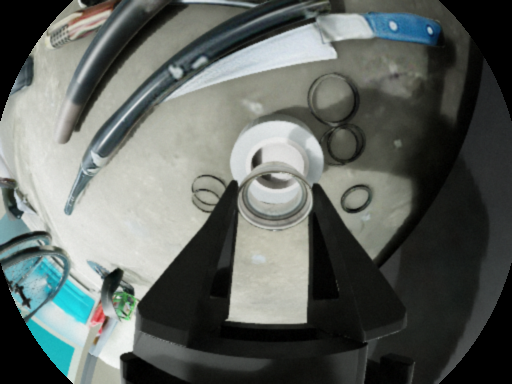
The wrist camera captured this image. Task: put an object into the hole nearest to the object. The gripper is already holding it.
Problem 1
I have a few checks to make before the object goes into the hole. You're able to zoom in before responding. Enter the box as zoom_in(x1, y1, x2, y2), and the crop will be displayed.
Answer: zoom_in(180, 100, 320, 240)
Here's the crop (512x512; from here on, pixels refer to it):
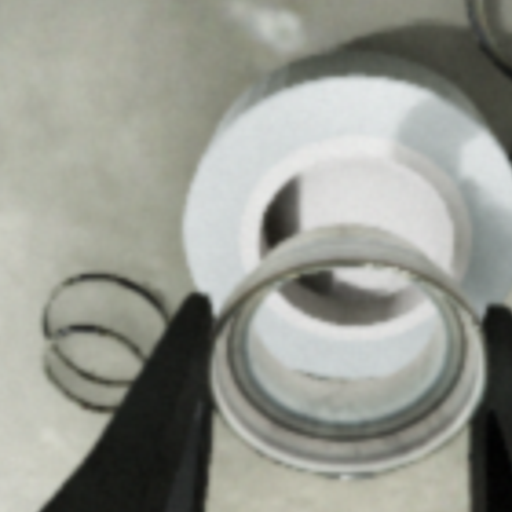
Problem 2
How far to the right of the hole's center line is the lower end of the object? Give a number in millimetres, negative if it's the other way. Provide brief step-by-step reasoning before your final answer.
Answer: Leading end at [345, 313], hole at [356, 247]
Gap along the axis ≈ 31.5 mm
Pushed straight in, it lands at [344, 225]
Its miss has a component of 11.0 px left
Scale that way ≈ 4.85 px/mm
Offset = 11.0 / 4.85 = 2.3 mm
So: -2.3
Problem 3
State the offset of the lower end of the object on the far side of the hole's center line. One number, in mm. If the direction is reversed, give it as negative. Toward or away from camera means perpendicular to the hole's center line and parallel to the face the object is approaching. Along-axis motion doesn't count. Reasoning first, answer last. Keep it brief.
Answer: Leading end at [345, 313], hole at [356, 247]
Gap along the axis ≈ 31.5 mm
Pushed straight in, it lands at [344, 225]
Its miss has a component of 22.1 px to the near side
Scale that way ≈ 4.27 px/mm
Offset = 22.1 / 4.27 = 5.2 mm
So: -5.2
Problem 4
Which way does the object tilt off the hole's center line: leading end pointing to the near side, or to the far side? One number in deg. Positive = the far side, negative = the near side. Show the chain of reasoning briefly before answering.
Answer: Leading end at [345, 313]
10 mm back along its center line: [346, 351]
If it were straight, that would be at [346, 350]
The difference has a component of 0.7 px to the far side
At about 5.17 px/mm, that's 0.7 / 5.17 = 0.1 mm
Its back end leans asin(0.1 / 10) = 1° that way, so its leading end points to the near side
So: -1
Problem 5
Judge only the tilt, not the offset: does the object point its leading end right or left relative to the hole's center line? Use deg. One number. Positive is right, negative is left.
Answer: -1
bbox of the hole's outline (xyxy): [258, 155, 453, 326]
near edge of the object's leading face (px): [342, 221]
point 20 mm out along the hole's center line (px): [358, 300]
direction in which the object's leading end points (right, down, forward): [0.06, -0.61, 0.79]
